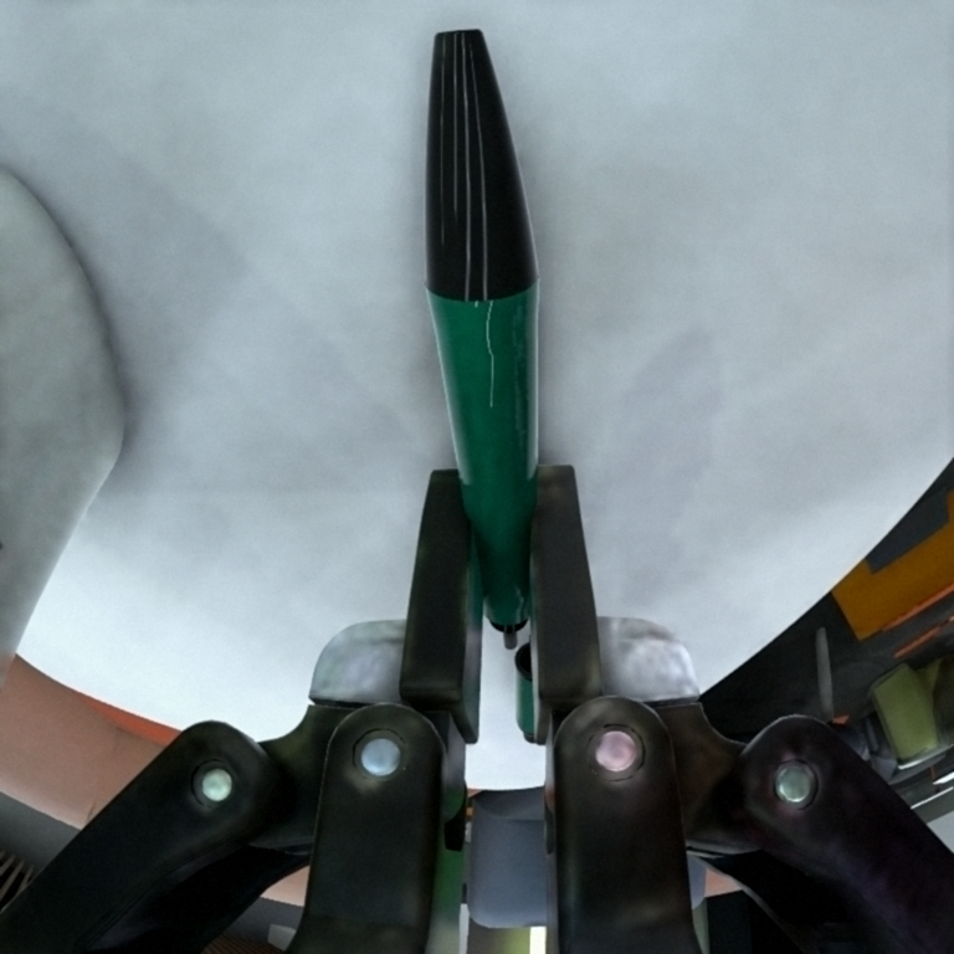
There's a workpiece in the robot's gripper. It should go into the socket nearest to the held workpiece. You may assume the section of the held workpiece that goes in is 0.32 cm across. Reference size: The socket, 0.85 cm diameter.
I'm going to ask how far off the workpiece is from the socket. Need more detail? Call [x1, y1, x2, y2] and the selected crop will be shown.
[380, 520, 600, 740]
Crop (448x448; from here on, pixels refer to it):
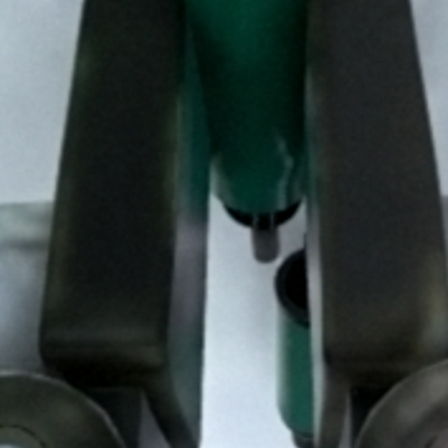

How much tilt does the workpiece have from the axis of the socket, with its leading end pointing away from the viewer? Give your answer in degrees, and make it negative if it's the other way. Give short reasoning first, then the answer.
Leading end at (266, 250)
30 mm back along its center line: (257, 122)
If it were straight, that would be at (256, 75)
The difference has a component of 43.8 px toward the viewer
At about 8.63 px/mm, that's 43.8 / 8.63 = 5.1 mm
Its tail end leans asin(5.1 / 30) = 10° that way, so its leading end points away from the viewer
So: 10

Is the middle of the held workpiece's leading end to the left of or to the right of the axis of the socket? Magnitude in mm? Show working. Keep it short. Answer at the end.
Leading end at (266, 250), socket at (318, 282)
Gap along the axis ≈ 13.4 mm
Pushed straight in, it lands at (268, 307)
Its miss has a component of 50.4 px to the left
Scale that way ≈ 8.12 px/mm
Offset = 50.4 / 8.12 = 6.2 mm
So: left, 6.2 mm

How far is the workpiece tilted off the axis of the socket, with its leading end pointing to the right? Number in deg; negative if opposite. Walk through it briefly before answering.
Leading end at (266, 250)
30 mm back along its center line: (257, 122)
If it were straight, that would be at (256, 75)
The difference has a component of 0.6 px to the right
At about 11.35 px/mm, that's 0.6 / 11.35 = 0.1 mm
Its tail end leans asin(0.1 / 30) = 0° that way
So: 0

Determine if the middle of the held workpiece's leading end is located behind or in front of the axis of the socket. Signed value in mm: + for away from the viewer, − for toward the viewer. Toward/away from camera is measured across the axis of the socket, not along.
-3.4

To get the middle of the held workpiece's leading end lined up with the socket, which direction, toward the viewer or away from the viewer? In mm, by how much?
away, 3.4 mm

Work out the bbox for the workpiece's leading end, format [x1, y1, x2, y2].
[251, 237, 280, 264]

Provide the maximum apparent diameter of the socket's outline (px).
69 px

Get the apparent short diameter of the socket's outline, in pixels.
58 px

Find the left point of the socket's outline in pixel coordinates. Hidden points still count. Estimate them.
(284, 283)

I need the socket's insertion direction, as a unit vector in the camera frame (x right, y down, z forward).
[0.08, 0.77, 0.63]

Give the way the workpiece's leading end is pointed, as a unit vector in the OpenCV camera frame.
[0.08, 0.66, 0.75]
